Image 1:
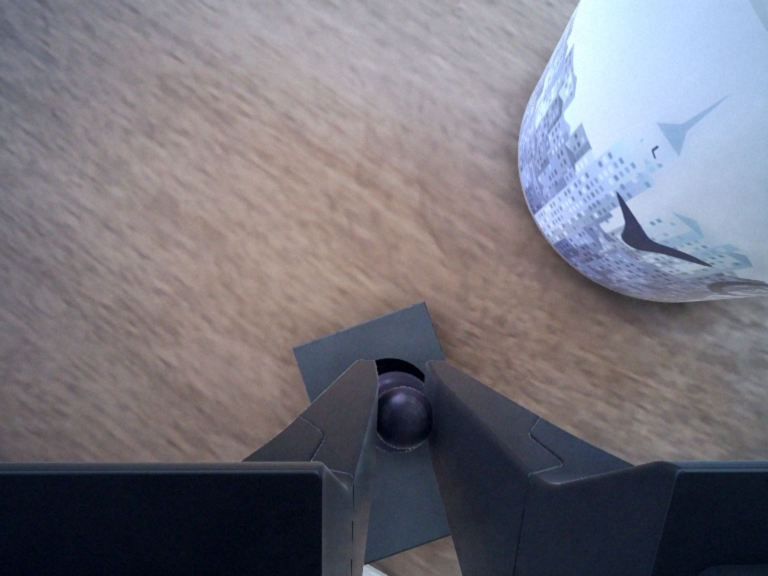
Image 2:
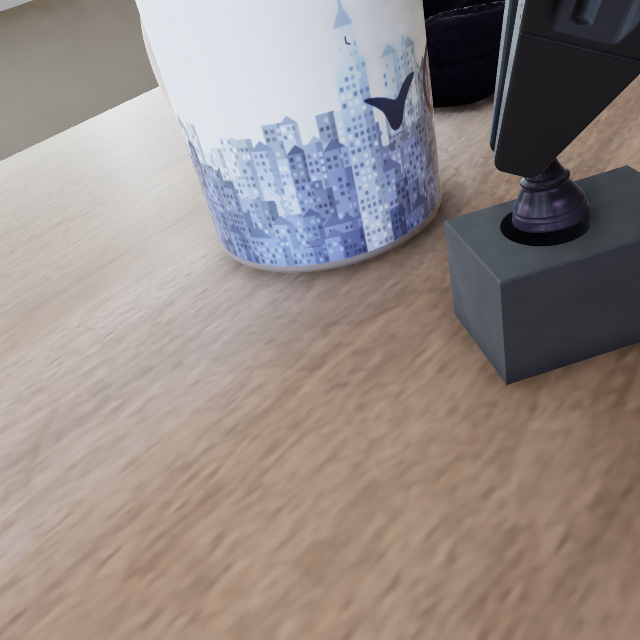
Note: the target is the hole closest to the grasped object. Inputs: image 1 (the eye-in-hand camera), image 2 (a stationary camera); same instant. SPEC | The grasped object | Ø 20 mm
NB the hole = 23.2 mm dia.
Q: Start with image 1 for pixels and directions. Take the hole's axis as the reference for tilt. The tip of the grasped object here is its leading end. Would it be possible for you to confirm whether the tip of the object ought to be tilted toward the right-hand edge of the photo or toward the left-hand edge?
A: It ought to be tilted toward the right-hand edge.

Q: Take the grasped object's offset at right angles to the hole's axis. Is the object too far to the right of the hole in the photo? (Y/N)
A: Y

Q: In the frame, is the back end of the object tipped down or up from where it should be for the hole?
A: up

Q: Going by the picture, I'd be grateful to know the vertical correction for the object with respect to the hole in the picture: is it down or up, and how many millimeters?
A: Up, 2 mm

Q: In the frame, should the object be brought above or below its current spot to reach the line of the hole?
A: Above
